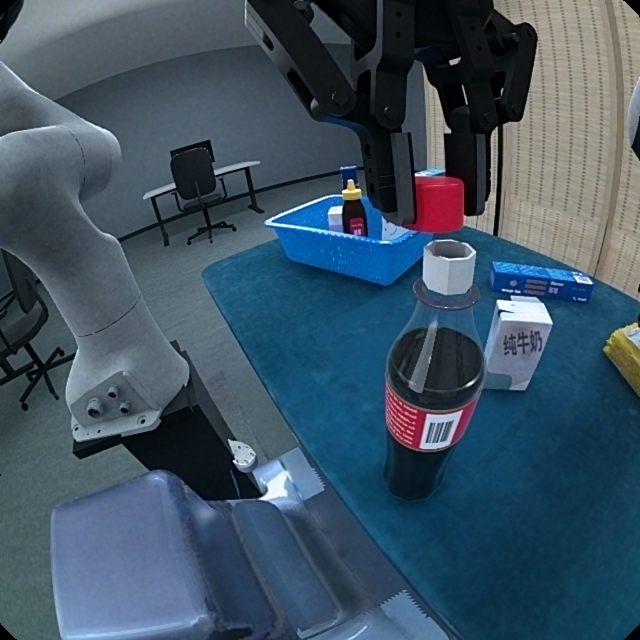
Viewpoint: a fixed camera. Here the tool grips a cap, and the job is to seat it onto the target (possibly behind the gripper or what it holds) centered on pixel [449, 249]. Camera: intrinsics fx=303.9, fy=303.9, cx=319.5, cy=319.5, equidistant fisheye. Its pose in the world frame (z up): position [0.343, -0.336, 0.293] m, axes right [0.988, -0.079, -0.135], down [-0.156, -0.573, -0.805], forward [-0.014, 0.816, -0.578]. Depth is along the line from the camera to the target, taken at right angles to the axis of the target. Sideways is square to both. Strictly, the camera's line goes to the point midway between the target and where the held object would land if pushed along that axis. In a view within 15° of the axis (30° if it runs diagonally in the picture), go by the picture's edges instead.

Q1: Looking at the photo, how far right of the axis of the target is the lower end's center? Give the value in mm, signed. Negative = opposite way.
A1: -9.3
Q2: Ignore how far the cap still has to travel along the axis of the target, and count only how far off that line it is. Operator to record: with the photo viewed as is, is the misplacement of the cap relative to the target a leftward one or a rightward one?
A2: Leftward
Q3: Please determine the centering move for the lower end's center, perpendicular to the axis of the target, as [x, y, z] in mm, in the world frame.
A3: [7.6, -5.6, 0.0]
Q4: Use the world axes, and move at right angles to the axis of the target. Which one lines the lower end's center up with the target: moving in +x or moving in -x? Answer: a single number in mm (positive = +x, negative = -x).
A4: 7.6
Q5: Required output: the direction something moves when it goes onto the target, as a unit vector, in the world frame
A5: [0.00, 0.00, -1.00]
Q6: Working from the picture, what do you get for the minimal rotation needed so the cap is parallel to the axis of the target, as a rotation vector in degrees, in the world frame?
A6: [3, 0, 0]
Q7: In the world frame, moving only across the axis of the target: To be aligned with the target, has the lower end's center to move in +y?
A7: No
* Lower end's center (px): (431, 222)
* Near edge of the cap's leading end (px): (429, 232)
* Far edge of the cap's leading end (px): (432, 214)
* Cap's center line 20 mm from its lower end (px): (429, 179)
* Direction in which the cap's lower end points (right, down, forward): [0.15, 0.83, 0.54]
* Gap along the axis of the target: 11.6 mm
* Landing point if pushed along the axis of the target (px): (430, 246)
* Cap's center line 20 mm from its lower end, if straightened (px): (430, 180)
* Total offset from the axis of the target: 9.4 mm
